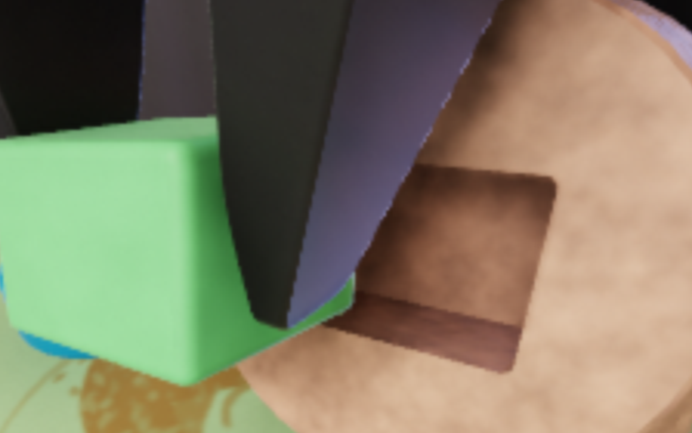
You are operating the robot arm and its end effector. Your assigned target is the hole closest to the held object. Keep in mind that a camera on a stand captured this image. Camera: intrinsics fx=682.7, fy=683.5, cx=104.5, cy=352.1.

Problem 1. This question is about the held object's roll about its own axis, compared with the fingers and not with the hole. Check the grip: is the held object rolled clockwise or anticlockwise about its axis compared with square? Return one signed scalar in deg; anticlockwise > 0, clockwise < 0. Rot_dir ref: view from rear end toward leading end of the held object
6

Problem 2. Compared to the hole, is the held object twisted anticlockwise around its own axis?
Yes

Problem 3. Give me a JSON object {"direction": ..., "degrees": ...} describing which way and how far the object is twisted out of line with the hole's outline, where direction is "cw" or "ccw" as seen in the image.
{"direction": "ccw", "degrees": 4}

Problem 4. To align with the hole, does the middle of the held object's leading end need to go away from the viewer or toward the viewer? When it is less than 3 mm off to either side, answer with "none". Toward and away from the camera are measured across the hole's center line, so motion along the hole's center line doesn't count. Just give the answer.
Toward

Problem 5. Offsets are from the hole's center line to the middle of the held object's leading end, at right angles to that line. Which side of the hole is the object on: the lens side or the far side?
the far side

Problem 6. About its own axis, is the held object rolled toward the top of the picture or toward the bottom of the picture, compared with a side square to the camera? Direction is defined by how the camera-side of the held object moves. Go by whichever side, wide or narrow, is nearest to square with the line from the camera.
Down

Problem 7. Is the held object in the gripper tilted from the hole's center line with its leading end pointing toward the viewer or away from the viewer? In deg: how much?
Toward, 3 degrees

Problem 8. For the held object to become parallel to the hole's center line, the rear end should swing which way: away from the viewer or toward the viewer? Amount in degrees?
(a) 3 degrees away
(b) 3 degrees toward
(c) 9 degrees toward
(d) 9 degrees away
b

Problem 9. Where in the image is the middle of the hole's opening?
[397, 257]

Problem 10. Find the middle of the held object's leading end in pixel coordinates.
[253, 206]

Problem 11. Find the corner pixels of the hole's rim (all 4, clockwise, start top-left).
[296, 152], [560, 176], [511, 376], [281, 314]

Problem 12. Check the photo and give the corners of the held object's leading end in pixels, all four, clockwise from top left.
[164, 117], [369, 110], [357, 309], [171, 274]

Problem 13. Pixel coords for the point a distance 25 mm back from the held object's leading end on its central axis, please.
[89, 251]

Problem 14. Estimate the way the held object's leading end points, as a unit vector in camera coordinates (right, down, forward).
[0.74, -0.29, 0.60]

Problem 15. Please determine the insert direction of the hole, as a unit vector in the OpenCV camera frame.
[0.70, -0.29, 0.65]

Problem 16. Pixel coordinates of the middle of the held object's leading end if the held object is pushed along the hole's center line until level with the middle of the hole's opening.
[291, 196]
